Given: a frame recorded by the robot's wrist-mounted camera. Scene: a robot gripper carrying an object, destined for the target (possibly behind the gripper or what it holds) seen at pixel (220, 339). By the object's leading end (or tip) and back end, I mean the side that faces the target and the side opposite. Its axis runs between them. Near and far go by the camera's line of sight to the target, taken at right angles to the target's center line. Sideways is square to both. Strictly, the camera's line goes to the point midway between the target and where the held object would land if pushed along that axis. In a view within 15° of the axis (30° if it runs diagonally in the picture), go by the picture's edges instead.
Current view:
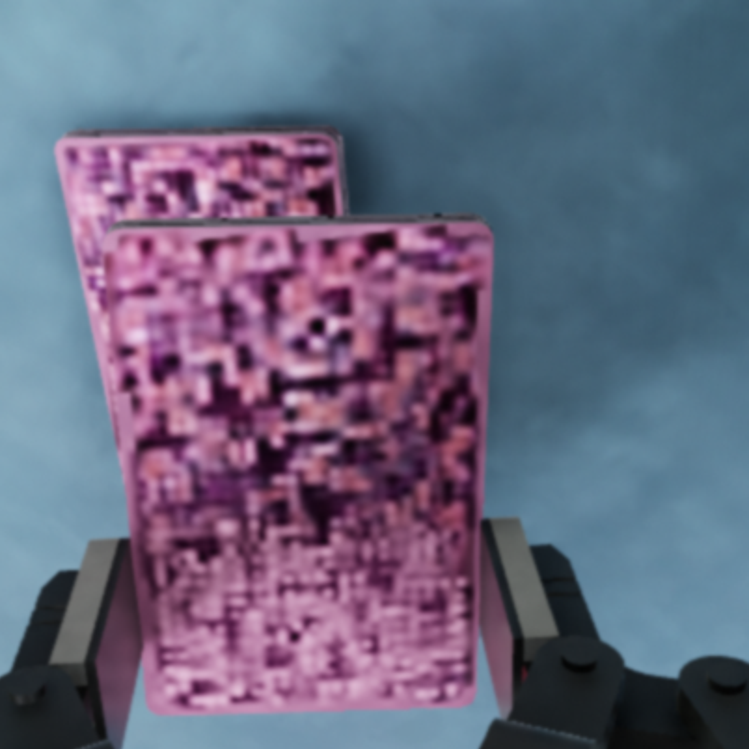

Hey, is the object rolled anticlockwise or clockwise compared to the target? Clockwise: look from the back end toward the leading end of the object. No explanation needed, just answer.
clockwise

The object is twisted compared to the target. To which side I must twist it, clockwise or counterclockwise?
Counterclockwise

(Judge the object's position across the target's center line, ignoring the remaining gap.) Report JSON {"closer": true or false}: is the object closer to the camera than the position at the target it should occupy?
{"closer": true}

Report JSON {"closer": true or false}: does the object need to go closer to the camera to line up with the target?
{"closer": false}

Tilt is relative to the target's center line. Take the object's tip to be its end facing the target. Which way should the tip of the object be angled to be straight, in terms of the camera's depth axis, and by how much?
Toward the camera, 13°

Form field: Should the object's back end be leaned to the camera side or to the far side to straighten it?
The back end should be leaned 13° to the far side.

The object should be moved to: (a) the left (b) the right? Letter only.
a

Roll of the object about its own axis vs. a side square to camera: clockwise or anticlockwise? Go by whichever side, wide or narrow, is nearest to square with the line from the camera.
anticlockwise
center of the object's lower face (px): (305, 474)
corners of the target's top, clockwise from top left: (50, 136), (337, 133), (370, 519), (127, 504)
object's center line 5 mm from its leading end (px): (305, 488)
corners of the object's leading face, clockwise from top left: (105, 219), (489, 212), (472, 686), (150, 695)
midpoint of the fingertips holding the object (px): (308, 580)
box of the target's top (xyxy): [50, 133, 370, 519]
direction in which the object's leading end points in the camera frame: [-0.03, -0.39, 0.92]
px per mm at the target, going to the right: 4.7

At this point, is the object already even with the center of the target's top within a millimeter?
no
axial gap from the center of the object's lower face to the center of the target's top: 52.8 mm
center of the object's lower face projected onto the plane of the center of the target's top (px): (367, 334)
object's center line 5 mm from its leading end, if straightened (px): (298, 491)
